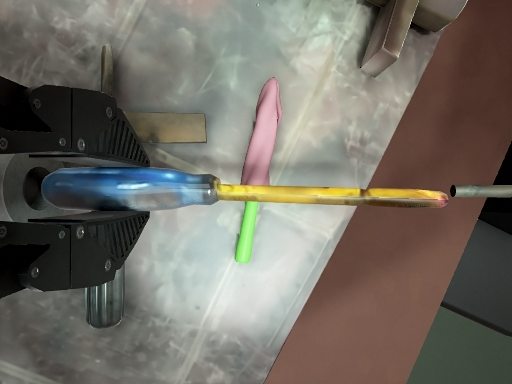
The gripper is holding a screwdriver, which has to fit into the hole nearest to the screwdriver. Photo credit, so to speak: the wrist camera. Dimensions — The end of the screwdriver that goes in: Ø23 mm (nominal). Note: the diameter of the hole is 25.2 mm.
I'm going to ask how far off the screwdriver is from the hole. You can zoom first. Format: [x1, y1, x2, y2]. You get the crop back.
[0, 80, 220, 300]
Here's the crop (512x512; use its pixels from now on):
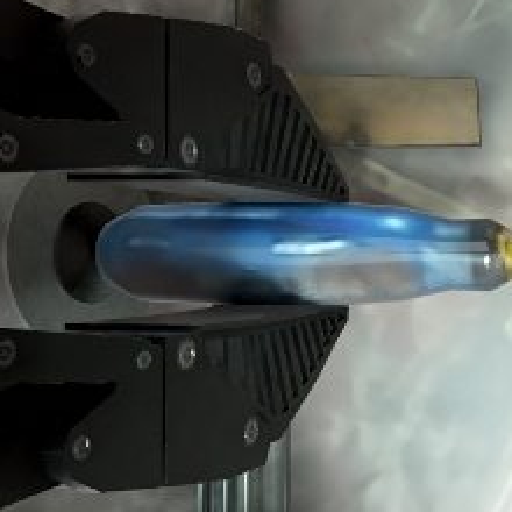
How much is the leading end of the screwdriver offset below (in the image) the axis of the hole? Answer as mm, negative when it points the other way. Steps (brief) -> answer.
Leading end at (112, 252), hole at (92, 252)
Gap along the axis ≈ 8.8 mm
Pushed straight in, it lands at (79, 252)
Its miss has a component of 0.3 px up in the image
Scale that way ≈ 4.07 px/mm
Offset = 0.3 / 4.07 = 0.1 mm
=> -0.1
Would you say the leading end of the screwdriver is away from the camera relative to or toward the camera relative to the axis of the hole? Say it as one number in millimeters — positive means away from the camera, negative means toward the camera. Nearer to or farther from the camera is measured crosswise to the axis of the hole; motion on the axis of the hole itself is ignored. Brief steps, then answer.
Leading end at (112, 252), hole at (92, 252)
Gap along the axis ≈ 8.8 mm
Pushed straight in, it lands at (79, 252)
Its miss has a component of 13.1 px toward the camera
Scale that way ≈ 3.02 px/mm
Offset = 13.1 / 3.02 = 4.3 mm
=> -4.3
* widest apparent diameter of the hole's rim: 103 px
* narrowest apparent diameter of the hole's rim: 75 px
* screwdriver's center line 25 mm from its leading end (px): (211, 254)
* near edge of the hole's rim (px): (52, 252)
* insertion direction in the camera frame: [-0.99, -0.01, 0.12]
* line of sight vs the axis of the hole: 51°
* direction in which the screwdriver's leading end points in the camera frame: [-1.00, -0.02, 0.08]
